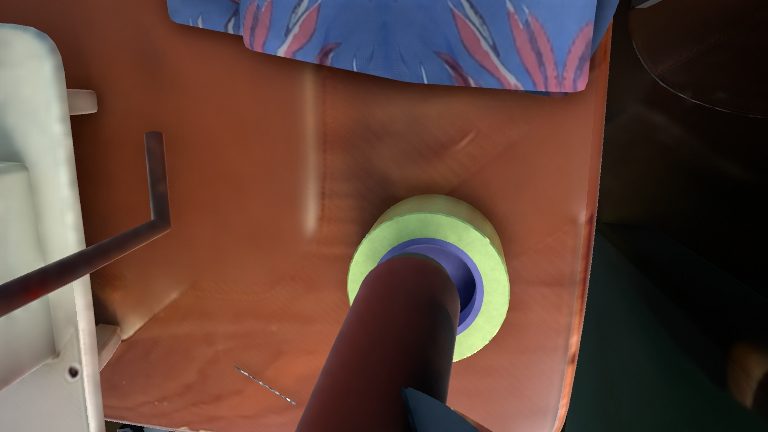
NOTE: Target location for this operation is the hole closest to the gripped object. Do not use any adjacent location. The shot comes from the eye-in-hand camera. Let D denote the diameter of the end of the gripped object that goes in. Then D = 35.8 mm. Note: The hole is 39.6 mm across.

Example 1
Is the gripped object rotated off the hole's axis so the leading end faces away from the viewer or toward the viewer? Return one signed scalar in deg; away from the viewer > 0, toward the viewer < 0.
+1
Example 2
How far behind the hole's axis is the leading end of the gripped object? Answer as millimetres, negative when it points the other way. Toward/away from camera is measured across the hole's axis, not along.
-2.9
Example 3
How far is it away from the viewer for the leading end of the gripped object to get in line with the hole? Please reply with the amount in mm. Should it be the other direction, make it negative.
+2.9
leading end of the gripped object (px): [411, 292]
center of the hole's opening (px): [426, 291]
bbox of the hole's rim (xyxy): [377, 244, 476, 336]
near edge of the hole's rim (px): [438, 245]
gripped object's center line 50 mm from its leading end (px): [391, 358]
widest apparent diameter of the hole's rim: 100 px
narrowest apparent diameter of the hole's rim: 91 px
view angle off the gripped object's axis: 22°
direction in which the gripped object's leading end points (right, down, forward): [0.17, -0.21, 0.96]
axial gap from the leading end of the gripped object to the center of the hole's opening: 11.7 mm
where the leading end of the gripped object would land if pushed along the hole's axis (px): [415, 281]
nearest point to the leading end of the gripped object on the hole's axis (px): [423, 303]
